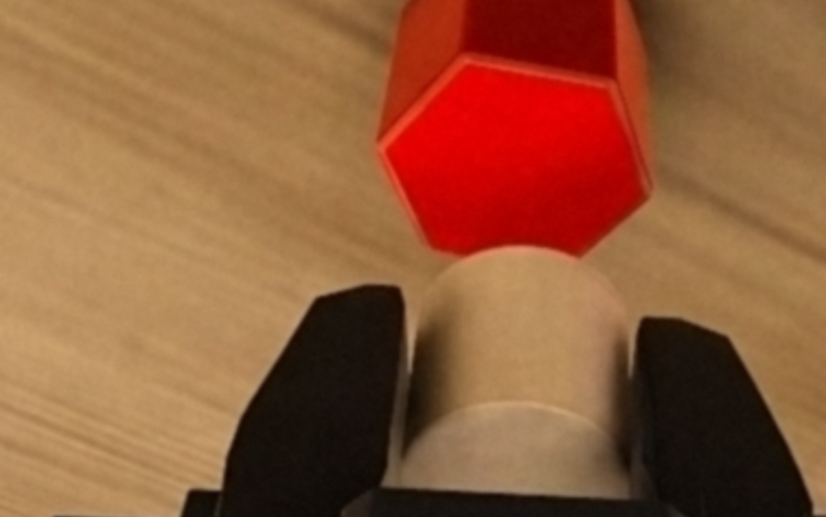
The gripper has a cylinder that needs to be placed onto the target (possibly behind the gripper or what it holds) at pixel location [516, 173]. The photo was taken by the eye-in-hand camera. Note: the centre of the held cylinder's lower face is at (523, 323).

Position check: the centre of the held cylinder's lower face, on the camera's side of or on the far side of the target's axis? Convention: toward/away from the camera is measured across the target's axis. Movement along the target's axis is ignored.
far side
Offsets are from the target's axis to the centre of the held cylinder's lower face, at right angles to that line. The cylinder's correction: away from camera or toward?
Toward the camera.
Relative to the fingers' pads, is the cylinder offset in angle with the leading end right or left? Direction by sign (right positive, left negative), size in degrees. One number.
0
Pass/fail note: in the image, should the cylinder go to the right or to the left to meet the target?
To the left
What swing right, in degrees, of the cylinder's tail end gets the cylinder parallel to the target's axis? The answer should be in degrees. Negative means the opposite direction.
0
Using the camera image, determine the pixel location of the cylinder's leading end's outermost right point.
(627, 330)
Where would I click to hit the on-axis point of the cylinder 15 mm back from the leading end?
(519, 402)
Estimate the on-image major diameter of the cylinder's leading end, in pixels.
209
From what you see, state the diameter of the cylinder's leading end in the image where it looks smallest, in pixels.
153
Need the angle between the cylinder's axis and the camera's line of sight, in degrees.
43
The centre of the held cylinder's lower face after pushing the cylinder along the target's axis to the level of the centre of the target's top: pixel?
(530, 201)
